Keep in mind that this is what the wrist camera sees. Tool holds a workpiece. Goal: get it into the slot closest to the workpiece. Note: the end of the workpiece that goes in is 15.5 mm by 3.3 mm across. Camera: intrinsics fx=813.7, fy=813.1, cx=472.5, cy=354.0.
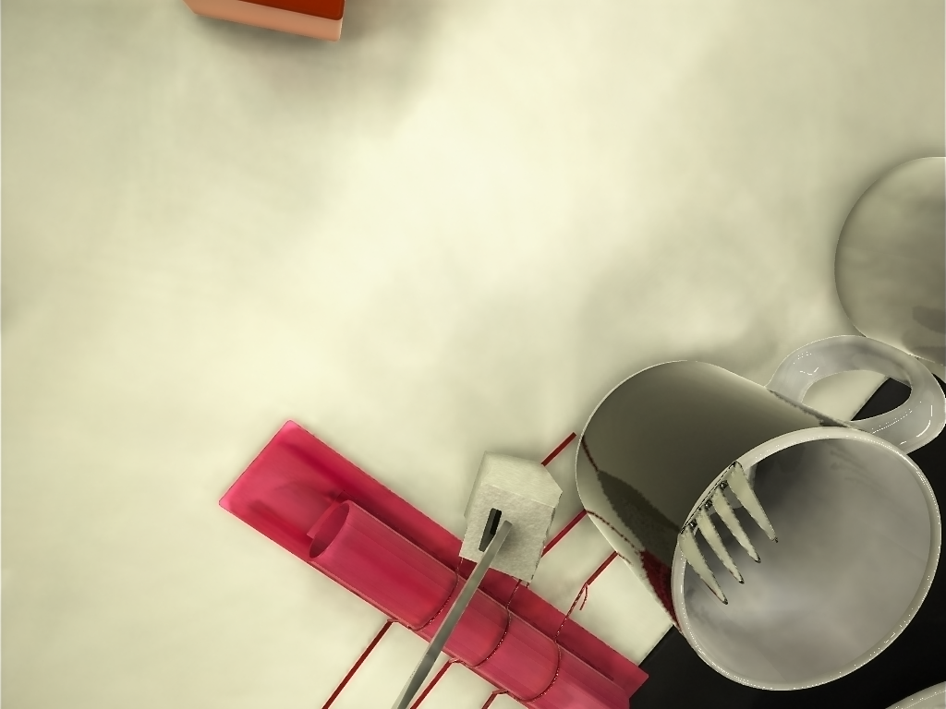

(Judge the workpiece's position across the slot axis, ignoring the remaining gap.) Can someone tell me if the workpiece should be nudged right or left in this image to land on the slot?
It should be nudged left.
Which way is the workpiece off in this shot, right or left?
It's off to the right.
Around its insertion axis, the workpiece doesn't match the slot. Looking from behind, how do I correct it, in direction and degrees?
Counter-clockwise by 15°
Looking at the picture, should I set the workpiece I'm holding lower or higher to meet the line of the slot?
higher
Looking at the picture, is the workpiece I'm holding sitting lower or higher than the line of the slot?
lower
